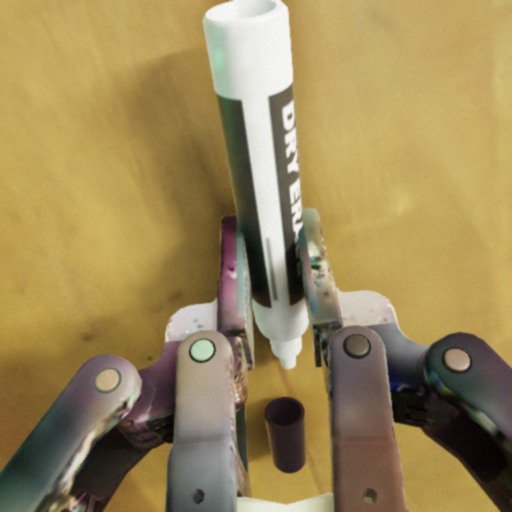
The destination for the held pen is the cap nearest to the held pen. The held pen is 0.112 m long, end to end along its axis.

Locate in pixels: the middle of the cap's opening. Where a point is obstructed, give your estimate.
(284, 412)
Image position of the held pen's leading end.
(288, 363)
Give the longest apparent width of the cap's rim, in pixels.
33 px
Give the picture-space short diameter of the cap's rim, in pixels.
26 px
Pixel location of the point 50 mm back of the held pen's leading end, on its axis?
(274, 249)
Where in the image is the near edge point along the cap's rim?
(285, 425)
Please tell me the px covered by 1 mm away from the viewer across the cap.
2.2
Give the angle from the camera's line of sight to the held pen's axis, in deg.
38 deg
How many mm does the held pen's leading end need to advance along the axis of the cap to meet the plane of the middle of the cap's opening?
21.3 mm
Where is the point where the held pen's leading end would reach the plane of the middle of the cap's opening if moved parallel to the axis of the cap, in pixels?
(292, 406)
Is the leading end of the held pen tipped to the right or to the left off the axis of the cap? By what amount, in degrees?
Right, 1 deg
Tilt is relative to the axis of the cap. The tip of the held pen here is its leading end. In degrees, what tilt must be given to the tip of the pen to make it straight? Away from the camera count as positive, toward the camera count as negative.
-8°
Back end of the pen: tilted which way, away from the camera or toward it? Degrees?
Toward the camera, 8°
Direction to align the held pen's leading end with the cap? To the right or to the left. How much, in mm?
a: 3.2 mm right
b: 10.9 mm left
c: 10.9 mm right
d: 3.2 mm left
d
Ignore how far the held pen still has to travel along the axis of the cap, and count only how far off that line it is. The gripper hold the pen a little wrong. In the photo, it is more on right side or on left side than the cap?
Right side
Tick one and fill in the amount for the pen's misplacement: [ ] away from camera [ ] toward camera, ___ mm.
Away from camera, 2.2 mm
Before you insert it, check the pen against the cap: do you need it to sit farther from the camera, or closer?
Closer
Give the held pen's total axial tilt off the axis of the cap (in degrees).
8 deg
